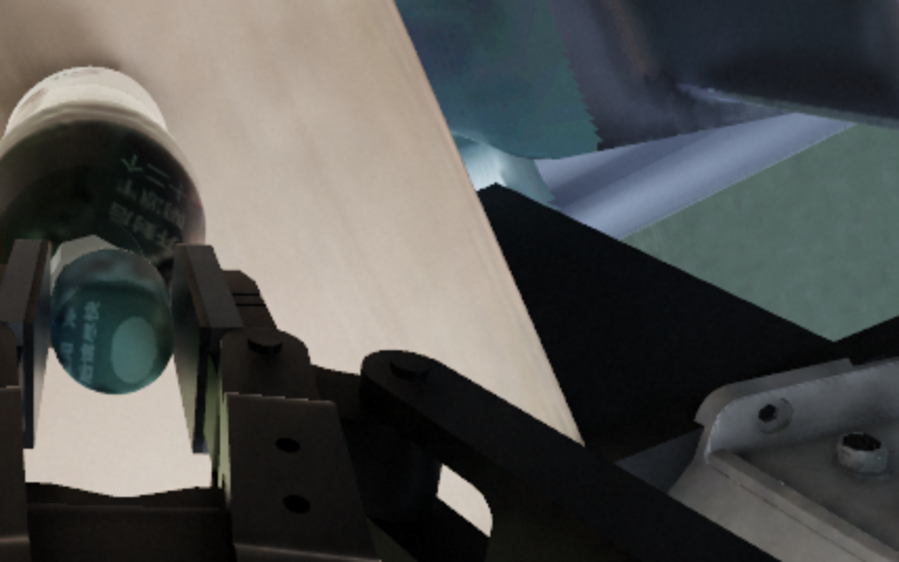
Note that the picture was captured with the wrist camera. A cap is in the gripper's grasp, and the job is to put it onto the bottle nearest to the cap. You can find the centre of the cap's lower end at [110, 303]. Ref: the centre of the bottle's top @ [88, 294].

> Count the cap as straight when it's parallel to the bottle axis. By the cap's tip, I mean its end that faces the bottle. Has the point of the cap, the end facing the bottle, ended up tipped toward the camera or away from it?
Toward the camera
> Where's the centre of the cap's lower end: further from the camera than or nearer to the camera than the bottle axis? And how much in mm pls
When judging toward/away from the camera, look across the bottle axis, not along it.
nearer, 3.4 mm
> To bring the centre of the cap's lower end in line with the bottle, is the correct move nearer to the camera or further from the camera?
further
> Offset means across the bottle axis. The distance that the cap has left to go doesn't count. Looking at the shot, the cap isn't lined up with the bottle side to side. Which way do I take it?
Left
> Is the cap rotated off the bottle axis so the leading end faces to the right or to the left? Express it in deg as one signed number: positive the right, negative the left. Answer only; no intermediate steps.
0
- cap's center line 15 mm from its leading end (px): [113, 341]
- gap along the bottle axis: 13.9 mm
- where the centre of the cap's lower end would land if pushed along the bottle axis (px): [108, 278]
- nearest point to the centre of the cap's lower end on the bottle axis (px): [89, 320]
